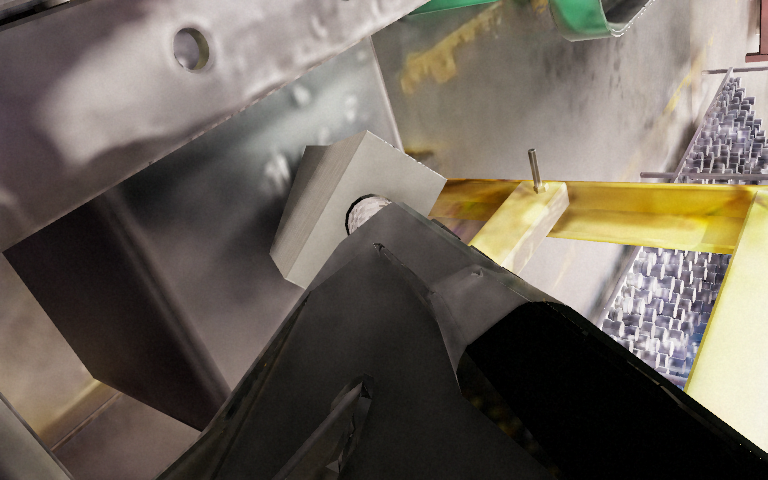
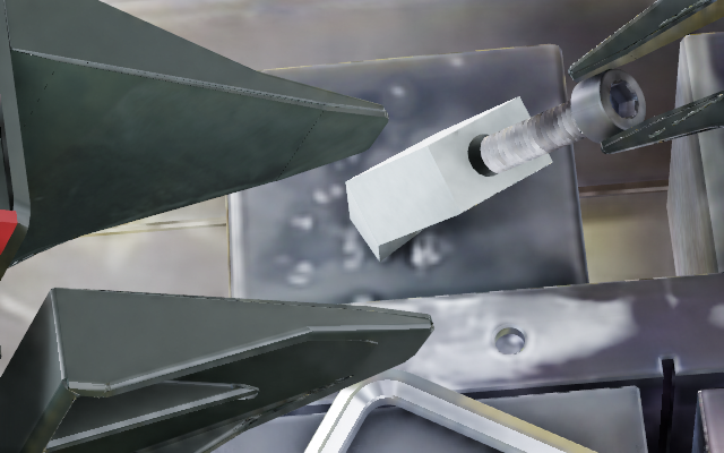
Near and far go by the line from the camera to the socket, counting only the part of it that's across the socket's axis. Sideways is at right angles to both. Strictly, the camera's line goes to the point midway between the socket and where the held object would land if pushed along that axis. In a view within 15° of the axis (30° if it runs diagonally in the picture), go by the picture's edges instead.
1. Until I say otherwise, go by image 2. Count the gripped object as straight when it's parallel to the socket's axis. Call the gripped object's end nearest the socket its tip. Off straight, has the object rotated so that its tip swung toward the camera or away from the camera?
Toward the camera
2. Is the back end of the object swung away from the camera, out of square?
Yes
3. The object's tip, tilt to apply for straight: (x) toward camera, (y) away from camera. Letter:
y
